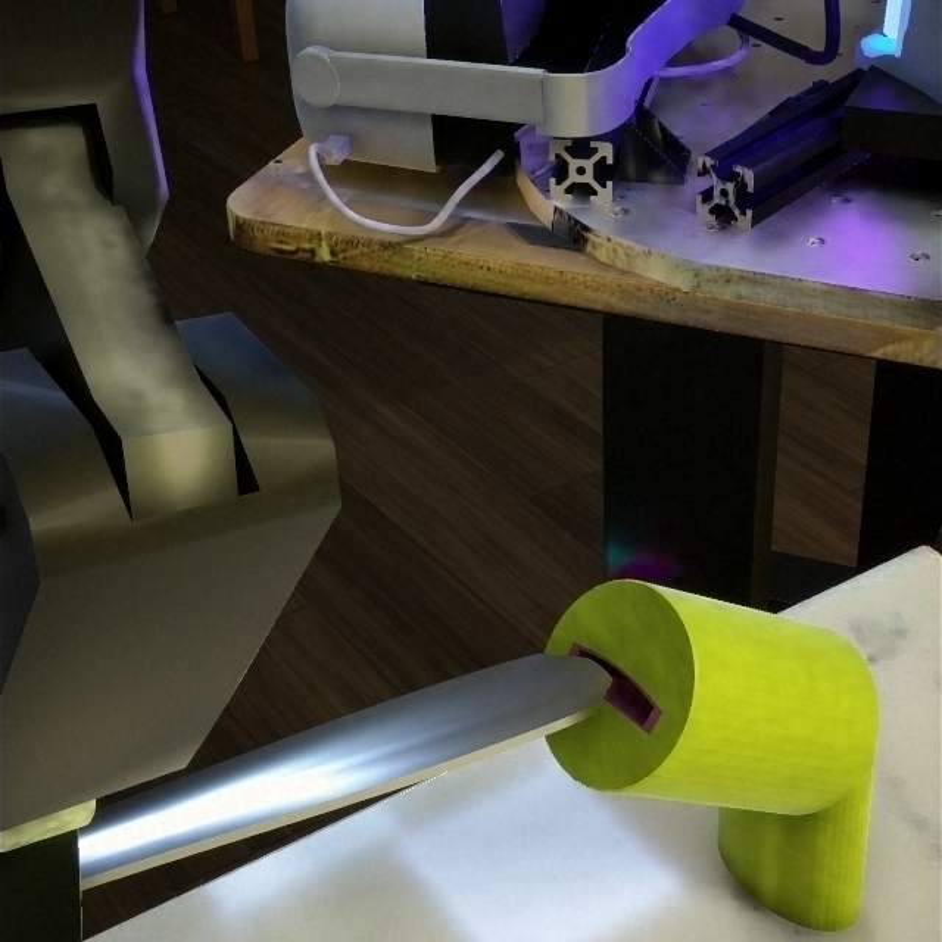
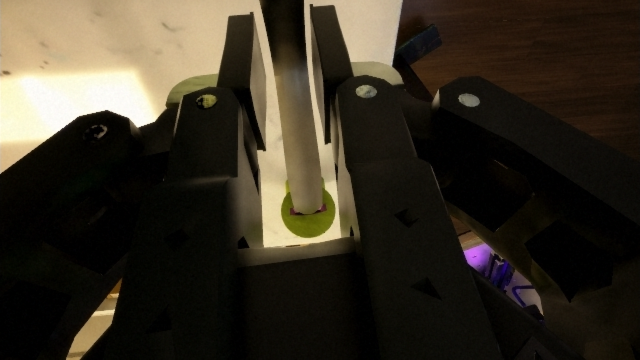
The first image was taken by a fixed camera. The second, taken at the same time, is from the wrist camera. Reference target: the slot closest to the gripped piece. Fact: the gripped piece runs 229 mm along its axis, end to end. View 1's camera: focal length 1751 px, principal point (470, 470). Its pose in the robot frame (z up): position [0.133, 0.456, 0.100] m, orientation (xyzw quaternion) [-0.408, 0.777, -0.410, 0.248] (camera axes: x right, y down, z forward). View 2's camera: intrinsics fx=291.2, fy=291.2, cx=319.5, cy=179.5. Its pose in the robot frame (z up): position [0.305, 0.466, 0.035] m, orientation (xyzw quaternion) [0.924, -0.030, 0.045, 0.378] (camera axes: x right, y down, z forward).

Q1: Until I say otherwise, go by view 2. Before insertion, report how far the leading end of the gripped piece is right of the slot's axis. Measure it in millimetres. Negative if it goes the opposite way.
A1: 0
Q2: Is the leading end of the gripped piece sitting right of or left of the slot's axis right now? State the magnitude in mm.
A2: 0 mm
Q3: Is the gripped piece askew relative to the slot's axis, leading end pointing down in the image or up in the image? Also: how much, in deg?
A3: 25° down
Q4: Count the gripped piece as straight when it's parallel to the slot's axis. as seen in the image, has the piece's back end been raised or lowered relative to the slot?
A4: it's been raised.
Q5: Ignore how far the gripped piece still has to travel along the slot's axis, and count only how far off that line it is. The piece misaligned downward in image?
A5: Yes
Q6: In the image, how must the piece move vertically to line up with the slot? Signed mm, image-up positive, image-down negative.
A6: +2 mm
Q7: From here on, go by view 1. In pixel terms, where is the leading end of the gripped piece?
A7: (598, 671)
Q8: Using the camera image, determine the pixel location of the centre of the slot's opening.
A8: (612, 684)
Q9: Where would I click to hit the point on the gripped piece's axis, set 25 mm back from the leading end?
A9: (469, 716)
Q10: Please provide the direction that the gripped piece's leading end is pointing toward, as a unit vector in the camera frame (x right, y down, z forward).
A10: [0.82, -0.21, 0.53]
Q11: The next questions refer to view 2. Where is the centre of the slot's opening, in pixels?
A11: (308, 210)
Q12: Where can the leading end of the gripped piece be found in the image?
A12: (308, 212)
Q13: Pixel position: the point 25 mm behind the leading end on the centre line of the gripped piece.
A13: (305, 188)
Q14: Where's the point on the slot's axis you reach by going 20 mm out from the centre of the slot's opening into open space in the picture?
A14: (308, 207)
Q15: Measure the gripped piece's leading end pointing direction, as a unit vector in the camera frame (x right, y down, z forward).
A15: [0.04, 0.60, 0.80]
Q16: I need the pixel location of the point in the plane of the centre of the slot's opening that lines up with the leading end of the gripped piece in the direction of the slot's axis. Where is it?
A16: (308, 213)
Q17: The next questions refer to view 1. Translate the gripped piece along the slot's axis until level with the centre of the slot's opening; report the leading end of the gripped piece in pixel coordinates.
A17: (616, 674)
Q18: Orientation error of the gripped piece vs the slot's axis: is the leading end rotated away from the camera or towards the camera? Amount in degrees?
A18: 9° towards
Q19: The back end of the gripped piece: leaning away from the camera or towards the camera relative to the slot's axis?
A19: Away
